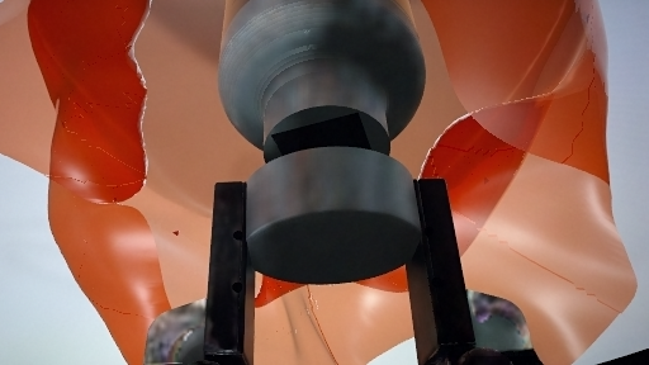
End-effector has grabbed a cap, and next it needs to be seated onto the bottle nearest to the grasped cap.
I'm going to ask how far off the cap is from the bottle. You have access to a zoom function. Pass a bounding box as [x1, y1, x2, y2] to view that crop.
[200, 20, 460, 280]
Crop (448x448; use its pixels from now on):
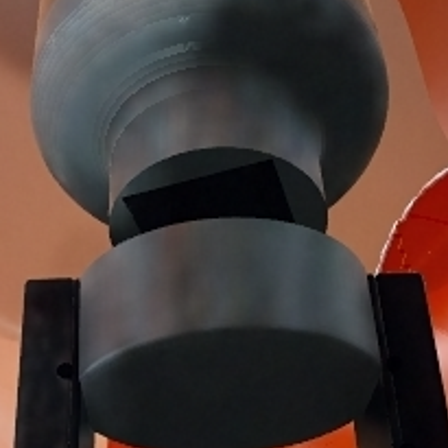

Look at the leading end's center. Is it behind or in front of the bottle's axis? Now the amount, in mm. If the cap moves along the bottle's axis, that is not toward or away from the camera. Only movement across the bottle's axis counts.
1.5 mm behind

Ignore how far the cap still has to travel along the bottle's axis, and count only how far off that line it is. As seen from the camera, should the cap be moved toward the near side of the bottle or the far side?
near

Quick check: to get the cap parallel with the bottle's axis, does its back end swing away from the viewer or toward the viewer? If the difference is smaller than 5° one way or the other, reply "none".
toward

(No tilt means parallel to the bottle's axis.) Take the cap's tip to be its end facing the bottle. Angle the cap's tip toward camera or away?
away

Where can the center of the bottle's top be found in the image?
(218, 229)

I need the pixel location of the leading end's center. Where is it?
(221, 301)

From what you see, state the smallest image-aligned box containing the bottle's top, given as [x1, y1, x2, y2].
[108, 146, 328, 299]

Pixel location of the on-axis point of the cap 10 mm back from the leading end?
(226, 369)

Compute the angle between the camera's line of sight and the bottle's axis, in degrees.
47

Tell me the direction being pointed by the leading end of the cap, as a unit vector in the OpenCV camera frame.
[-0.06, -0.85, 0.52]

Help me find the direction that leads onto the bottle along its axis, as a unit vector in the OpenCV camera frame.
[-0.05, -0.76, 0.65]

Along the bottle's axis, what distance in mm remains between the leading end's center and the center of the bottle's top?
11.7 mm

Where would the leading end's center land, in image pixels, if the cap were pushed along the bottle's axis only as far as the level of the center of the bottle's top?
(216, 237)

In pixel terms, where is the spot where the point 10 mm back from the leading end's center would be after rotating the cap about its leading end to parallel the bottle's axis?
(225, 363)
